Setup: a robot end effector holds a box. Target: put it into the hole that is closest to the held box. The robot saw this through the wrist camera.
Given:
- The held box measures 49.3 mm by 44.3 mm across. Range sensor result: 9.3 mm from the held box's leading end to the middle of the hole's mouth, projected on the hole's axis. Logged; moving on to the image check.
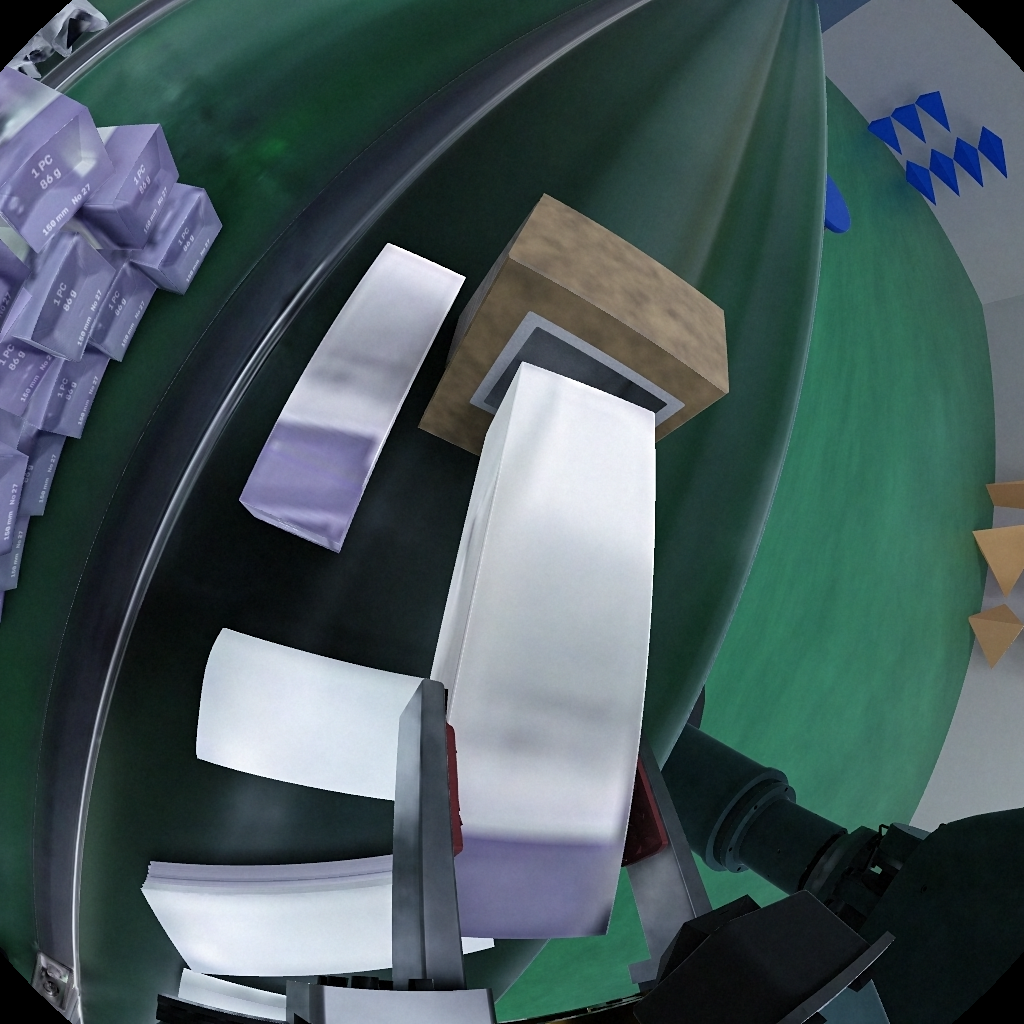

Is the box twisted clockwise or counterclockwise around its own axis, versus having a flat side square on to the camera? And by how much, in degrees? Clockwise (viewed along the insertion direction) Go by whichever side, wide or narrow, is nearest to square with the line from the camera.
clockwise, 19 deg
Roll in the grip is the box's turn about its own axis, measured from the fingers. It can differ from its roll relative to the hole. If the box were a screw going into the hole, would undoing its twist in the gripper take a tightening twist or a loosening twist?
It would take a tightening twist of 10 degrees.
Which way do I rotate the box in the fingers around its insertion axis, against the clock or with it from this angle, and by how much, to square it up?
With the clock, 10°
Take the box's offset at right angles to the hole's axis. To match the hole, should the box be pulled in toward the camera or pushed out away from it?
Pulled in
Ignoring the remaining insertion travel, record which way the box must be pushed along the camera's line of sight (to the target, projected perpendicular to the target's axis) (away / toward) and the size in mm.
Toward, 2.1 mm
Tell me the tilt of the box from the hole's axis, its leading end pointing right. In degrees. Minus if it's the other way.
-6
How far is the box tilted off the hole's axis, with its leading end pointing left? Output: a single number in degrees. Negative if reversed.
+6
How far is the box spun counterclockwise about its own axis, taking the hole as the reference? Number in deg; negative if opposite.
+7
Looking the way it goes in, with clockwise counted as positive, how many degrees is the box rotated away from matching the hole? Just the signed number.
-7
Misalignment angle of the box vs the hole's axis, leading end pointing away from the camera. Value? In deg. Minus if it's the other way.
+1
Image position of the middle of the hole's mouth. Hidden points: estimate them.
(570, 401)
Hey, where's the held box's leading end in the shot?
(565, 423)
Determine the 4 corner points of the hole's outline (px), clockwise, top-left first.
(536, 326), (667, 404), (594, 459), (483, 402)
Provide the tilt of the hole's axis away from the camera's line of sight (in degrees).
49 deg
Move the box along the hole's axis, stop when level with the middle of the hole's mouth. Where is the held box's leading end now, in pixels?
(570, 405)
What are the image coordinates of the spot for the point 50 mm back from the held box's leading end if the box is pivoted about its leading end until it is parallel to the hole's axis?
(532, 546)
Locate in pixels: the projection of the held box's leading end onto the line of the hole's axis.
(565, 420)
